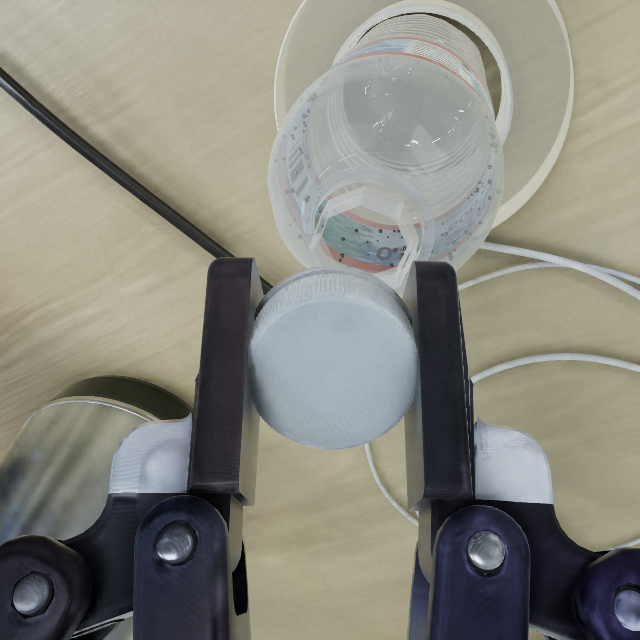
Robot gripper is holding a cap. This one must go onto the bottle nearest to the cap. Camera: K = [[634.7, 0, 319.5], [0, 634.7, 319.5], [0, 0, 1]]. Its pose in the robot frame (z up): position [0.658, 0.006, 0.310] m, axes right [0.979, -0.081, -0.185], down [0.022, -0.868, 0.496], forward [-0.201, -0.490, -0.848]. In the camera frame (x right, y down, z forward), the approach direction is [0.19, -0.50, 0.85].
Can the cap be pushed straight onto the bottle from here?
Not yet. Swing the cap's rear end 7 deg left and 11 deg away from the camera, pivoting on its leading end. Shift the cap 0.24 cm toward the camera. Then slide it straight on.
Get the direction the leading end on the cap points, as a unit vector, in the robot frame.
[-0.18, -0.13, -0.97]
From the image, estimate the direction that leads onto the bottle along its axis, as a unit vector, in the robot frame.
[0.00, 0.00, -1.00]
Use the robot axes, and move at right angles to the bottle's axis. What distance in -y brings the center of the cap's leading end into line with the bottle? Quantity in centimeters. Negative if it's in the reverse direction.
-0.23
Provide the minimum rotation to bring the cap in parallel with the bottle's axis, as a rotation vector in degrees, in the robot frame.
[8, -10, 0]
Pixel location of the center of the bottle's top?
(361, 250)
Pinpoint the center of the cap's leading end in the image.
(331, 345)
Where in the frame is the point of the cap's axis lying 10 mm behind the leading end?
(331, 371)
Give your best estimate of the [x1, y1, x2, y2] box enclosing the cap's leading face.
[248, 264, 415, 417]
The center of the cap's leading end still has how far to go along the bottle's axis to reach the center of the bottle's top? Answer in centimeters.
3.46 cm
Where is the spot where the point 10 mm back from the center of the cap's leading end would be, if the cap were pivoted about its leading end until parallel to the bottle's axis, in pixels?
(321, 378)
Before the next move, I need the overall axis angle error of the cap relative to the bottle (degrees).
13 deg
